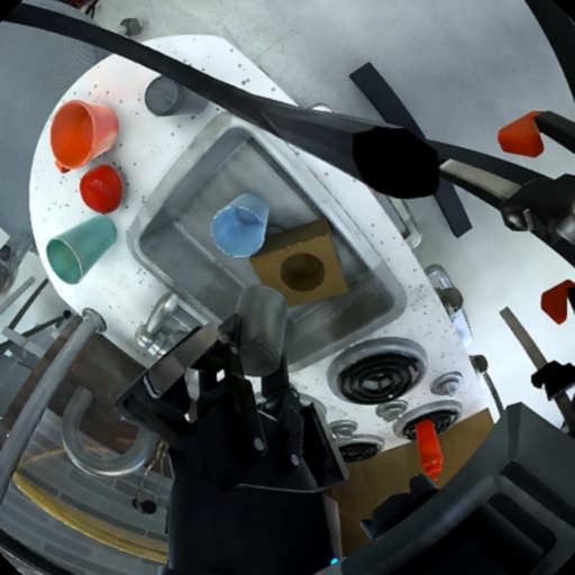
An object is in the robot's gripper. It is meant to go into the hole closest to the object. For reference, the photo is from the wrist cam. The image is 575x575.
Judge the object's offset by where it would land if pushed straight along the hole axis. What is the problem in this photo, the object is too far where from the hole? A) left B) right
A

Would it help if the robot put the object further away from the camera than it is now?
No

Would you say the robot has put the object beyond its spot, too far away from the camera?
Yes
